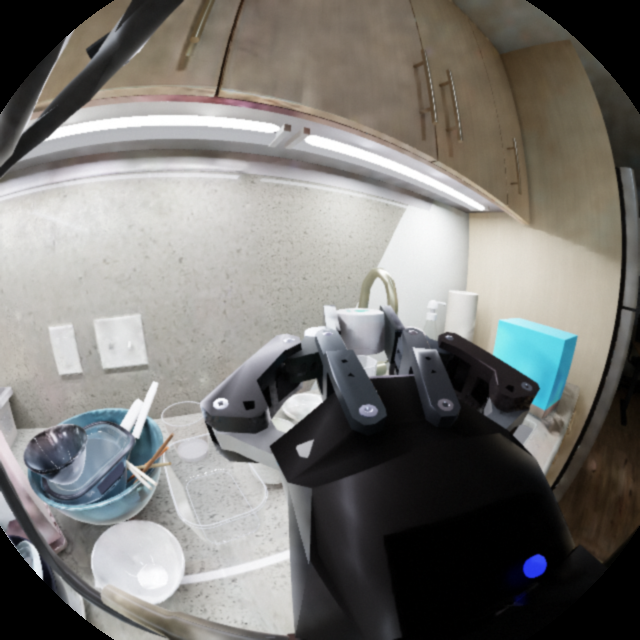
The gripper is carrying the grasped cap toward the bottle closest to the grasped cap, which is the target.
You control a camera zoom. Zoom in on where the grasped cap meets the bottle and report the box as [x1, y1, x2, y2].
[290, 290, 410, 410]
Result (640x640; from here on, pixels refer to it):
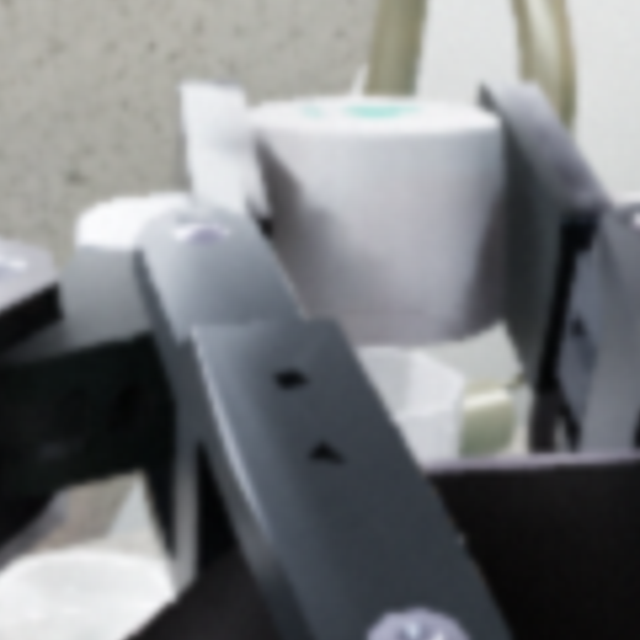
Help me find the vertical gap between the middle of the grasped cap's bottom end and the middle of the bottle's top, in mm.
13 mm
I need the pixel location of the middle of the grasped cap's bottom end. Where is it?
(367, 309)
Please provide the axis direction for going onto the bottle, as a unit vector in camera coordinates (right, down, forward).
[-0.02, 0.97, 0.22]
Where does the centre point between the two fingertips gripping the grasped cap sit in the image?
(353, 156)
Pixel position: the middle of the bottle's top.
(362, 380)
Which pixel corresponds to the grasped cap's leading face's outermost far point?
(369, 275)
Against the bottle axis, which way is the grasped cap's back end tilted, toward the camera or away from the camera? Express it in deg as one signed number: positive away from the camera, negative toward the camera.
3.1
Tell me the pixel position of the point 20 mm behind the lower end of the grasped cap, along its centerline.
(372, 141)
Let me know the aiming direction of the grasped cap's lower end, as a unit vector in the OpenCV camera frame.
[0.00, 0.99, 0.17]
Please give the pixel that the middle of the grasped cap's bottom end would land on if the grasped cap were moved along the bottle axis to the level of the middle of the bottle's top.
(360, 409)
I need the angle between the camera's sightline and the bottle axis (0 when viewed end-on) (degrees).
68.5°
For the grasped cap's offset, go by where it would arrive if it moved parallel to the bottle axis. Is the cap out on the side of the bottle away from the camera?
No
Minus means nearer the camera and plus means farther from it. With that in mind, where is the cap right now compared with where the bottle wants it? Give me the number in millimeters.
-9 mm
